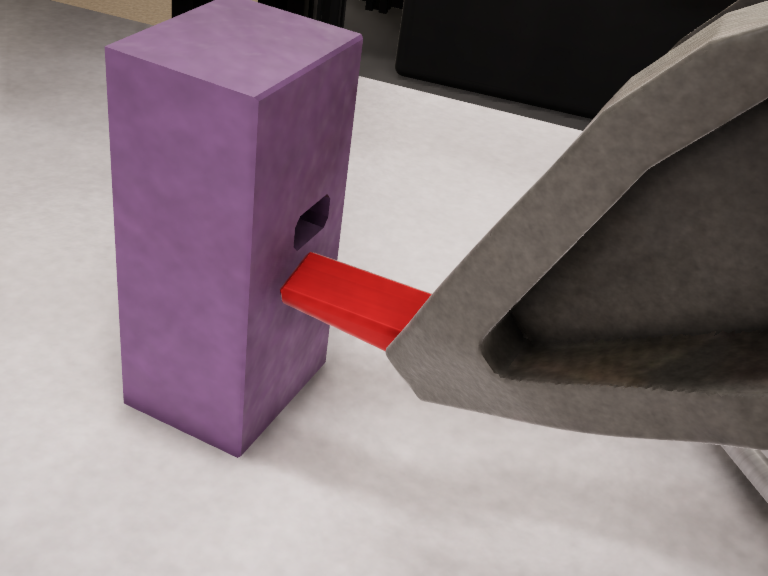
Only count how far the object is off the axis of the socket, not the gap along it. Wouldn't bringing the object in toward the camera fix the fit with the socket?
No
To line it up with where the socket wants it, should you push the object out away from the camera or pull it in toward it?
Push out
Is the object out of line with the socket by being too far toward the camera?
Yes
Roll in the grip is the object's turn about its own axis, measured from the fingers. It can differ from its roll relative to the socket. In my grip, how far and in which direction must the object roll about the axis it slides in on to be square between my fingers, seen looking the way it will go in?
24° clockwise
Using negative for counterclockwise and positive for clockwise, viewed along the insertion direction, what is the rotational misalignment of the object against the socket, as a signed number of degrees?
-17°
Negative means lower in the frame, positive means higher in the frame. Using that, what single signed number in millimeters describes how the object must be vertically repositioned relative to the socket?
+11 mm
